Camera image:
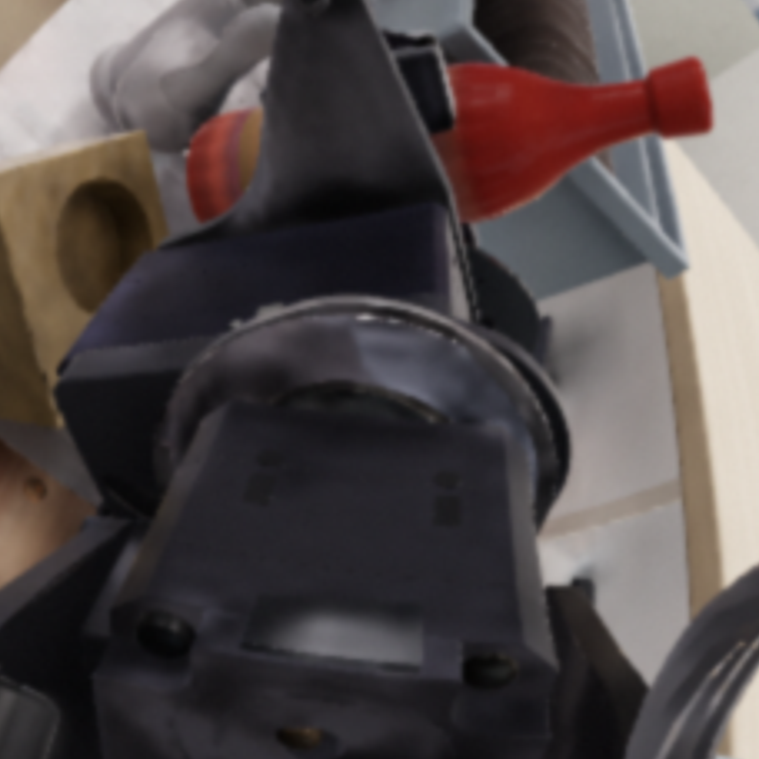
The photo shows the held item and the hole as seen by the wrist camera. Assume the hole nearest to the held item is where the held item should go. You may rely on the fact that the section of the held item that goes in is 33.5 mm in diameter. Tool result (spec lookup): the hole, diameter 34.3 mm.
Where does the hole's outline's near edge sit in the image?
[55, 253]

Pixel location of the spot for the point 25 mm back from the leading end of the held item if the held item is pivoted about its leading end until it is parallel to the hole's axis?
[303, 174]

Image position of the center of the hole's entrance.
[107, 248]

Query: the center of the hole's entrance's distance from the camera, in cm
20.8 cm

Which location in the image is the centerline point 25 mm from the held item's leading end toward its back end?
[307, 171]

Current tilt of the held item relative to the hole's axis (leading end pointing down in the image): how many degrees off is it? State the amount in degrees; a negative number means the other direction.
+1.8

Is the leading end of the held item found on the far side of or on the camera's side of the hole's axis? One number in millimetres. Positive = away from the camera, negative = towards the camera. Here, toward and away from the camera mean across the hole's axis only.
+16

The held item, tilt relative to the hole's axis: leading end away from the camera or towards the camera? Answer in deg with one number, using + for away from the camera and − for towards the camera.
-4.8

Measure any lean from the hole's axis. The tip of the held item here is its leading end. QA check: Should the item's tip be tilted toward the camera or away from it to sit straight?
The tip should be tilted 4.8° away from the camera.

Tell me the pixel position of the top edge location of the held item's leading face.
[206, 127]

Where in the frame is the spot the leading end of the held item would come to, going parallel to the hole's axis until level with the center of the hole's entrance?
[144, 193]

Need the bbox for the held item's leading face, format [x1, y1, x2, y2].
[180, 127, 243, 244]

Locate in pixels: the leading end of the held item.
[213, 185]

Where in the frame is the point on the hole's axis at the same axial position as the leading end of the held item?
[178, 244]
